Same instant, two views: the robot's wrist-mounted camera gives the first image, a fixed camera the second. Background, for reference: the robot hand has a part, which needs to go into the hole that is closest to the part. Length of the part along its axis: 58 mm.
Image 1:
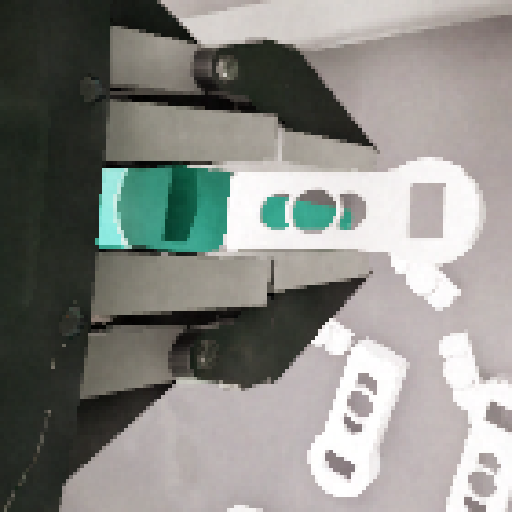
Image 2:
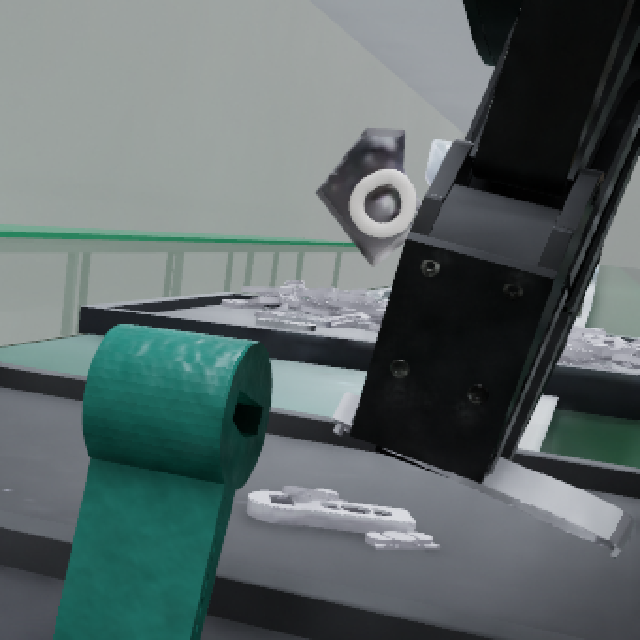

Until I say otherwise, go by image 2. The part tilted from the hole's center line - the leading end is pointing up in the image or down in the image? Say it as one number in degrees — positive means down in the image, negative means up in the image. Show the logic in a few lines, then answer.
Leading end at (342, 415)
50 mm back along its center line: (584, 521)
If it were straight, that would be at (607, 457)
The difference has a component of 67.3 px down in the image
At about 5.32 px/mm, that's 67.3 / 5.32 = 12.7 mm
Its tail end leans asin(12.7 / 50) = 15° that way, so its leading end points up in the image
Answer: -15
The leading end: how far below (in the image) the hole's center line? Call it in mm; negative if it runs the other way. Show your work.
Leading end at (342, 415), hole at (247, 417)
Gap along the axis ≈ 20.7 mm
Pushed straight in, it lands at (247, 400)
Its miss has a component of 17.1 px up in the image
Scale that way ≈ 4.61 px/mm
Offset = 17.1 / 4.61 = 3.7 mm
Answer: -3.7
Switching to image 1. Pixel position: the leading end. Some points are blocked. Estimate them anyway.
(237, 212)
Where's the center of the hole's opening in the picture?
(183, 203)
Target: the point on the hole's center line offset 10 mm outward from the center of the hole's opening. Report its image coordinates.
(215, 203)
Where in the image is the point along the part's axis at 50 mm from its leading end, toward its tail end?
(448, 212)
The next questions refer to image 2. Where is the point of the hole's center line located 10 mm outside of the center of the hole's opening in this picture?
(292, 424)
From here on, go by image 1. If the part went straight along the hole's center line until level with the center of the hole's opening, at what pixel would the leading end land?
(169, 212)
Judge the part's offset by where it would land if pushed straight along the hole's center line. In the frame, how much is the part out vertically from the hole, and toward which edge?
2.2 mm, toward the bottom edge
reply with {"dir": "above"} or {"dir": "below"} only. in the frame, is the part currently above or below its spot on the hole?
{"dir": "below"}
